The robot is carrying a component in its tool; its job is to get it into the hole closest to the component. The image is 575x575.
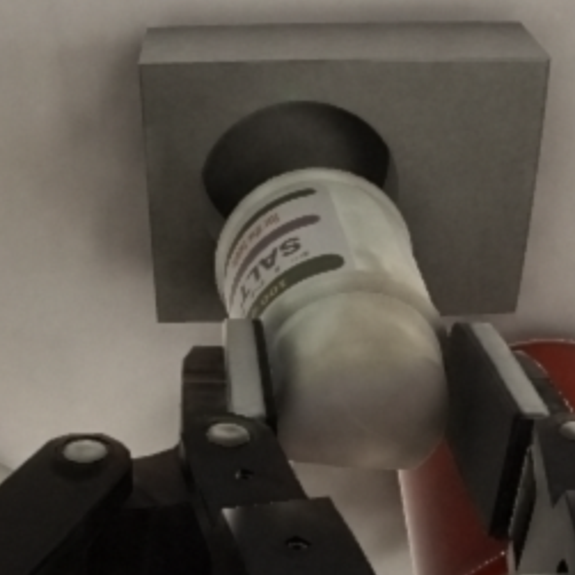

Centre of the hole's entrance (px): (299, 194)
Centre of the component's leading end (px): (313, 260)
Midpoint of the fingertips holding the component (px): (347, 373)
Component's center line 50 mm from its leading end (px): (352, 373)
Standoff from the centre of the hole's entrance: 6.0 mm
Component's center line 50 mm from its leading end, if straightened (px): (331, 406)
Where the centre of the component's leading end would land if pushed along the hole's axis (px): (311, 246)
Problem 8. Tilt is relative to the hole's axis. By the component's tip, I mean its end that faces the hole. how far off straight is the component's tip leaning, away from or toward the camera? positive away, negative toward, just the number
+8°
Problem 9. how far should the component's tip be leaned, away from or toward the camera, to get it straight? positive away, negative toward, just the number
-8°
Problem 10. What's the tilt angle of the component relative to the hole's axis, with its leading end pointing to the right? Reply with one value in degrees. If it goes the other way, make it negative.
-5
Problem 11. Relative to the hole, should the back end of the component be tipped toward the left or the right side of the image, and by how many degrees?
Toward the left side, 5 degrees
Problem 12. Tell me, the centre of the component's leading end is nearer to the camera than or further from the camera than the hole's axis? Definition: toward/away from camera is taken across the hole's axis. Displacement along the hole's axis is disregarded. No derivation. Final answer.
Further
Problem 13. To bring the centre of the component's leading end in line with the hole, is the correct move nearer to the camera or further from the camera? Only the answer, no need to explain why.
Nearer
